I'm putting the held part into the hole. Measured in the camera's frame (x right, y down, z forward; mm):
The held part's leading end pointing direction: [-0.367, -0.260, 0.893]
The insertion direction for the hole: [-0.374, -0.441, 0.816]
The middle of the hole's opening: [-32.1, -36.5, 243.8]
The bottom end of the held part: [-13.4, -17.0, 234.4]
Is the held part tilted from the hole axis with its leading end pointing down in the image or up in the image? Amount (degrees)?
down, 11°
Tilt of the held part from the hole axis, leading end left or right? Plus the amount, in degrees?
0°
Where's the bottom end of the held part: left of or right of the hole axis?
right
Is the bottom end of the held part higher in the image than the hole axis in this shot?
no
